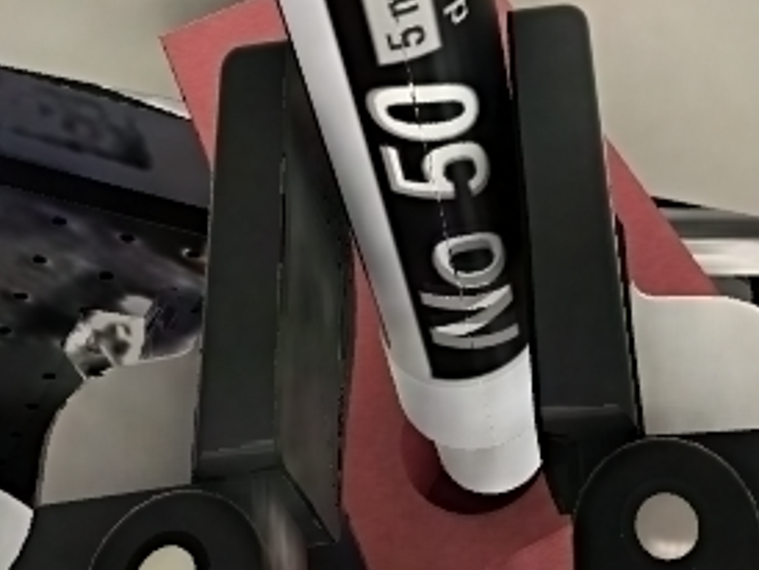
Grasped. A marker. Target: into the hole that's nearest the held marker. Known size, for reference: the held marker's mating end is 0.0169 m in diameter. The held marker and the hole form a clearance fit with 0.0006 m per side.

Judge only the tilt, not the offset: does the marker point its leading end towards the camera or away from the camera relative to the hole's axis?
towards
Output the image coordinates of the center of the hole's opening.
[474, 439]
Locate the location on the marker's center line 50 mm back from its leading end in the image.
[419, 129]
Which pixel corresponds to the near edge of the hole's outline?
[493, 511]
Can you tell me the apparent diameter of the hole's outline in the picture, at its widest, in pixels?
152 px
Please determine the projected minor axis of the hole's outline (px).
141 px
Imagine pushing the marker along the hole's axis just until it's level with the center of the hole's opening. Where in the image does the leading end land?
[504, 486]
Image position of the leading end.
[492, 442]
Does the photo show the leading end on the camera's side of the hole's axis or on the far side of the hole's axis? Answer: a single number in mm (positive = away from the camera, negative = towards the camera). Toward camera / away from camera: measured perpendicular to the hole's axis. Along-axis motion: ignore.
-6.6
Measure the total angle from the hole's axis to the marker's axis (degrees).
4°
